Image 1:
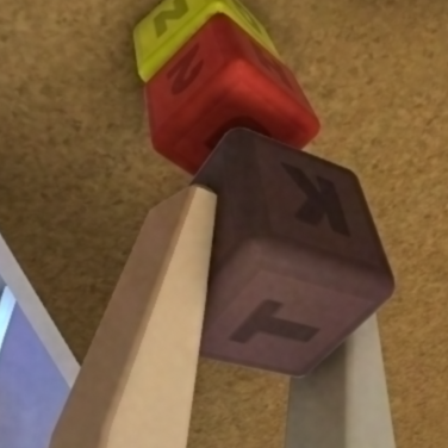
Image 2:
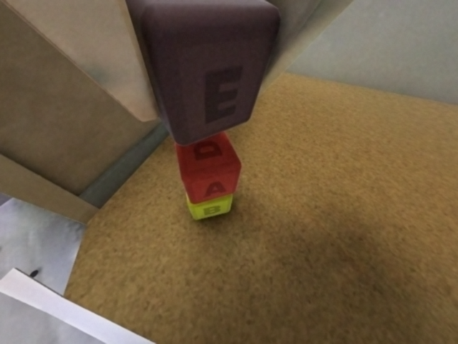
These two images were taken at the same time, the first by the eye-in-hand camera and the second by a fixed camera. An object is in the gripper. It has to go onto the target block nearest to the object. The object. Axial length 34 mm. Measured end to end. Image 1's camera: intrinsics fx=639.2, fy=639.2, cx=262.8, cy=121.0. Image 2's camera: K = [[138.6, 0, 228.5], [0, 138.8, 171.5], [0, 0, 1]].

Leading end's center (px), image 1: (257, 194)
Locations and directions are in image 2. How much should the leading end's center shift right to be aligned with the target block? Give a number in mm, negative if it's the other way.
1.6
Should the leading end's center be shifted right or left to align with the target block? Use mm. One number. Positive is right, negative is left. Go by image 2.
1.6
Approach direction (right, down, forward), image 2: [-0.07, 0.59, 0.80]
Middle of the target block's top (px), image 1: (240, 141)
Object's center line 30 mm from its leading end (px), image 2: (193, 11)
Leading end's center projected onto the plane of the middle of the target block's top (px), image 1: (238, 136)
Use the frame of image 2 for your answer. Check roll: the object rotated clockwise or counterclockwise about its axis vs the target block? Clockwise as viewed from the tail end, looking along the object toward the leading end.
Counterclockwise
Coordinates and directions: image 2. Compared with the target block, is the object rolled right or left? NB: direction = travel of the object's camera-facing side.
Right
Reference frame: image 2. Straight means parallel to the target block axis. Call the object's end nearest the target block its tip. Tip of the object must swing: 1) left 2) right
2
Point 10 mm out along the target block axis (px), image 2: (205, 135)
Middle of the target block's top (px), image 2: (206, 149)
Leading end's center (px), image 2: (199, 110)
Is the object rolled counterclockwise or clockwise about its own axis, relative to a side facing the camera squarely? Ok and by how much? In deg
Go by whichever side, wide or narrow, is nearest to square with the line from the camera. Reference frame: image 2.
Counterclockwise, 26 deg
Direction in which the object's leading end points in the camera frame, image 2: [-0.13, 0.48, 0.86]
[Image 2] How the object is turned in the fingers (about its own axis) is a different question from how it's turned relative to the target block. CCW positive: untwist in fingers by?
-6°
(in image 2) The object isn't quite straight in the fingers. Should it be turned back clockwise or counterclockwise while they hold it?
It should be turned back clockwise, 6 degrees.
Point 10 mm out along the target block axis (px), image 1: (248, 163)
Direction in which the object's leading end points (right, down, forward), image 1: [-0.14, -0.63, 0.77]
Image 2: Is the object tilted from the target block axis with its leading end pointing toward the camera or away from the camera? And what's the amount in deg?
Away, 7 deg
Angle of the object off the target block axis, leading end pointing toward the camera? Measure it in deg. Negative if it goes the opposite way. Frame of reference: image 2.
-7
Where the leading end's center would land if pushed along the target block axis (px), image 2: (203, 149)
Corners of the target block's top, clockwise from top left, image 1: (152, 150), (241, 63), (323, 132), (239, 208)
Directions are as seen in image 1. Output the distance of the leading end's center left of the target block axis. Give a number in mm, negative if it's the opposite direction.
0.3
